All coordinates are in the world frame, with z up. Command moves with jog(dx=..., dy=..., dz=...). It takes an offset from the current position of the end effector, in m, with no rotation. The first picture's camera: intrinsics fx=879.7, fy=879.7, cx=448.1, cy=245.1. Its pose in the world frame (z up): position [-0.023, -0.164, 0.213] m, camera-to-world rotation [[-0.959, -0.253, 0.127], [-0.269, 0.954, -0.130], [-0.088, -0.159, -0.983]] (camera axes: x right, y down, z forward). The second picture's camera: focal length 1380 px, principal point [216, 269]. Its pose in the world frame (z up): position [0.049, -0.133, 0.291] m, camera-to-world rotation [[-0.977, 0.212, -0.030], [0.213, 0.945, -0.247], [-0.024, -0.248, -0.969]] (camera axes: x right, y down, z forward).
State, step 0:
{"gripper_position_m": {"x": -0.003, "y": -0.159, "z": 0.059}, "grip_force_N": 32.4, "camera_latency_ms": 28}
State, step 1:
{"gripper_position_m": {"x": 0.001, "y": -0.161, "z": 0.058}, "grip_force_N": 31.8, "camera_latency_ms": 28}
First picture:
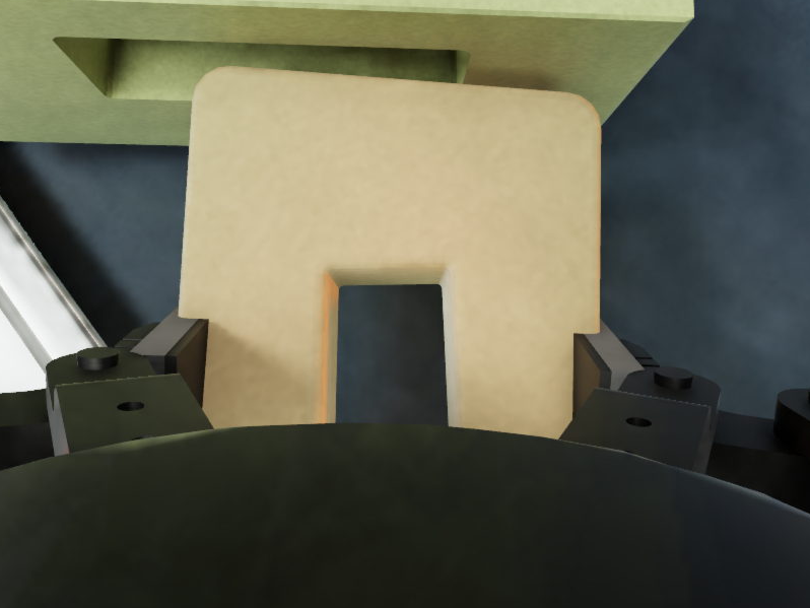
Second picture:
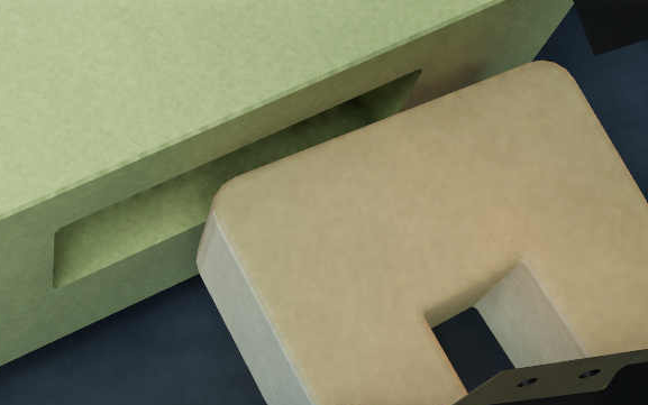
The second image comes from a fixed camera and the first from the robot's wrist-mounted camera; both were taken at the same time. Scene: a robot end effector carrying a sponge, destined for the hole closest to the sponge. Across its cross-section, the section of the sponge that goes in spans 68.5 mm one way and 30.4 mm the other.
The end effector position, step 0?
{"x": -0.003, "y": -0.159, "z": 0.059}
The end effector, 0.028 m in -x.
jog(dx=-0.028, dy=0.000, dz=0.000)
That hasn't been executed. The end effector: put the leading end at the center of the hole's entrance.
jog(dx=0.024, dy=0.001, dz=0.001)
